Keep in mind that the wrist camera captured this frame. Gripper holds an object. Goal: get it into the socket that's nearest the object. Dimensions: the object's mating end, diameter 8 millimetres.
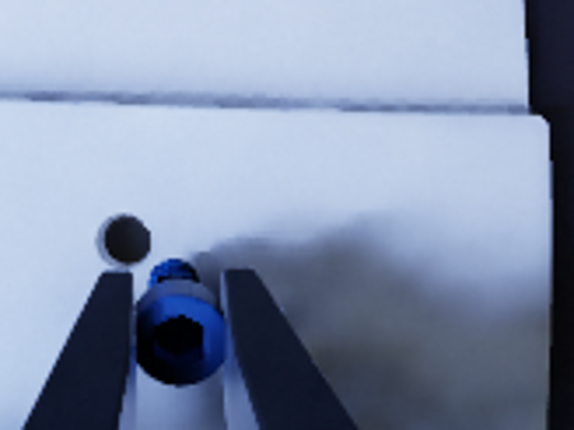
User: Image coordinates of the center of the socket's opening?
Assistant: (124, 241)
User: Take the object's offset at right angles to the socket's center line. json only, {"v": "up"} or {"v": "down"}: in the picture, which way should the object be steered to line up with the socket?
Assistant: {"v": "up"}
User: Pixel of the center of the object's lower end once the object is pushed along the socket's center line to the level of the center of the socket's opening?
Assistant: (173, 280)
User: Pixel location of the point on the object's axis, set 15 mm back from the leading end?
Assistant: (176, 310)
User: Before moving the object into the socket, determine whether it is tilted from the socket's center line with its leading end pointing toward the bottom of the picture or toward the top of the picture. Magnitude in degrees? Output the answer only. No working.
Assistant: Up, 12 deg
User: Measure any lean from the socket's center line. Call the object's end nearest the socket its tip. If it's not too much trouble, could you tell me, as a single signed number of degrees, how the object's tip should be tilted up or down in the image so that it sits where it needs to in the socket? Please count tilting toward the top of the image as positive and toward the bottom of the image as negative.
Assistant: -12°
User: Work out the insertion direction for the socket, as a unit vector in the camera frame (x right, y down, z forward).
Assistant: [-0.09, 0.21, 0.97]
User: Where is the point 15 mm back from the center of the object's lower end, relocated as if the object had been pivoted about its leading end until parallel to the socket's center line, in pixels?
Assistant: (174, 289)
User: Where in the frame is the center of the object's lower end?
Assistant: (173, 281)
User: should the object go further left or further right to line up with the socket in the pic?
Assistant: further left
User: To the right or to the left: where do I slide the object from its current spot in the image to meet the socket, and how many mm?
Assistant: To the left, 8.1 mm
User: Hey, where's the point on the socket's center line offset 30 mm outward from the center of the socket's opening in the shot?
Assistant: (110, 246)
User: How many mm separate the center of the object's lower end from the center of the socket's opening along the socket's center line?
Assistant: Hard to tell when looking along the axis: probably 0 to 6 mm. A side view would settle it.
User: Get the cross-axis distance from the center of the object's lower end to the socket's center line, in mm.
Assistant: 10.3 mm
